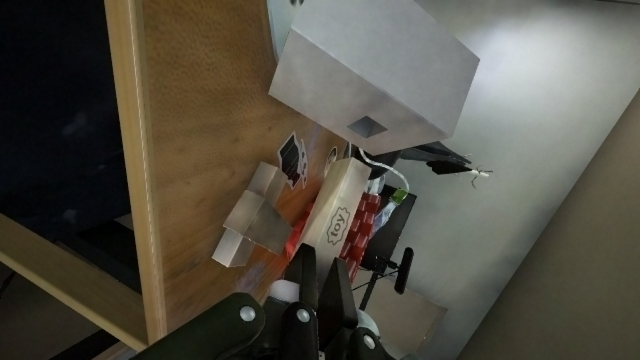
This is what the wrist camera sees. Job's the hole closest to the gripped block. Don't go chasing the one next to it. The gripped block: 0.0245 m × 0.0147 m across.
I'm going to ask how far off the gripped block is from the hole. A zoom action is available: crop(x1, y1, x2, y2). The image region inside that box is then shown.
crop(260, 110, 460, 310)
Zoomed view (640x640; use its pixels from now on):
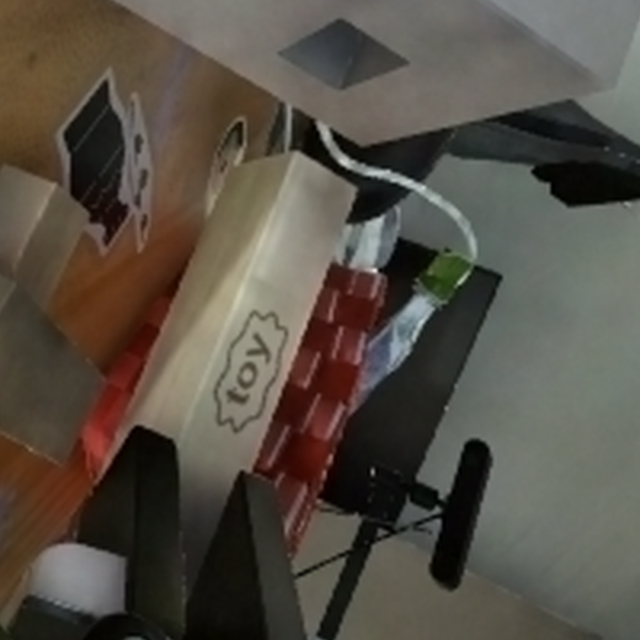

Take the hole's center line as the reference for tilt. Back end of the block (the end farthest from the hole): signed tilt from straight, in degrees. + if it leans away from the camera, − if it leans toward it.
-4°

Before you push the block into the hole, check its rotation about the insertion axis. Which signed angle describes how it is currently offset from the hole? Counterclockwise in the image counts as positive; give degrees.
-5°

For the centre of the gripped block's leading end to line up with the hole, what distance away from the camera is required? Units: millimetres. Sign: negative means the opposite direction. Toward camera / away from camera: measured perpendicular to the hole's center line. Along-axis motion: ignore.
-6.5

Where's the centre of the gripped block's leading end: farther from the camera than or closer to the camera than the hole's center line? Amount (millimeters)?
farther, 6.5 mm

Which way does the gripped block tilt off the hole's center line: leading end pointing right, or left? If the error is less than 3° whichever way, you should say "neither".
neither

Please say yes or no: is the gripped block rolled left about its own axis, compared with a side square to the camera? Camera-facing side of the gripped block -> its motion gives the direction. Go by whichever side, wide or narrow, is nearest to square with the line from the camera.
no

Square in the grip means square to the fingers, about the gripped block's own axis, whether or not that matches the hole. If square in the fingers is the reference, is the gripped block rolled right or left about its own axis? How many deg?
right, 9°

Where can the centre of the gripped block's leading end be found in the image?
[291, 175]

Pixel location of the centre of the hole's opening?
[339, 58]

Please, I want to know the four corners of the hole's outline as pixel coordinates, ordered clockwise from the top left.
[275, 53], [341, 17], [412, 63], [337, 91]

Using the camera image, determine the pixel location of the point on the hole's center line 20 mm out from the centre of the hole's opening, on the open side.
[297, 153]

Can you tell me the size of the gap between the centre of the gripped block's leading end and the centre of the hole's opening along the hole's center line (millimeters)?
22.4 mm

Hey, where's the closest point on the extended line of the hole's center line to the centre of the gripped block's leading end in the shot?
[292, 165]

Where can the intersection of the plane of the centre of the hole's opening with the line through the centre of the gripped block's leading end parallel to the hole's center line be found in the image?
[335, 72]
